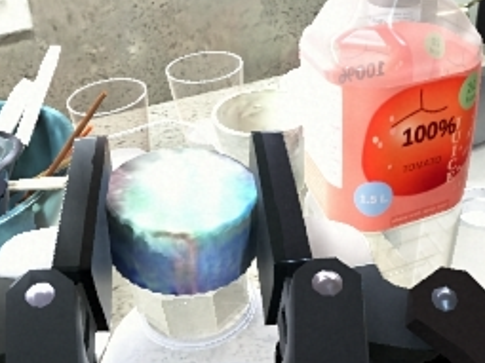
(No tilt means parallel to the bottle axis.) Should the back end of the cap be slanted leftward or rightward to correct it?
It should be slanted leftward.
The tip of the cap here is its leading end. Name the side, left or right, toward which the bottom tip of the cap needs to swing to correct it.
right
